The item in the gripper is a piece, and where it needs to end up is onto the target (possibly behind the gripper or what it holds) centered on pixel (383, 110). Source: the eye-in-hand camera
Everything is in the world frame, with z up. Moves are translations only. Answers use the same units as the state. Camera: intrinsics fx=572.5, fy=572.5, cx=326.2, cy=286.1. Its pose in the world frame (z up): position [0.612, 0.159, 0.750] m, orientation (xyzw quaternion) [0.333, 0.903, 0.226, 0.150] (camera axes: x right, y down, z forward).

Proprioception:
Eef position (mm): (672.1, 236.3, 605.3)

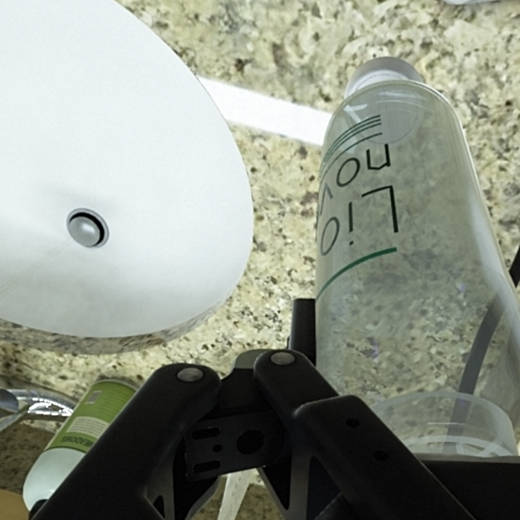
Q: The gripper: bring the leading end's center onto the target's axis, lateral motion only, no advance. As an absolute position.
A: (669.2, 227.2, 605.3)
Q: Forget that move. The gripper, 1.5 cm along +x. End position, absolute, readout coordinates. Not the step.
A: (687.1, 236.3, 605.3)
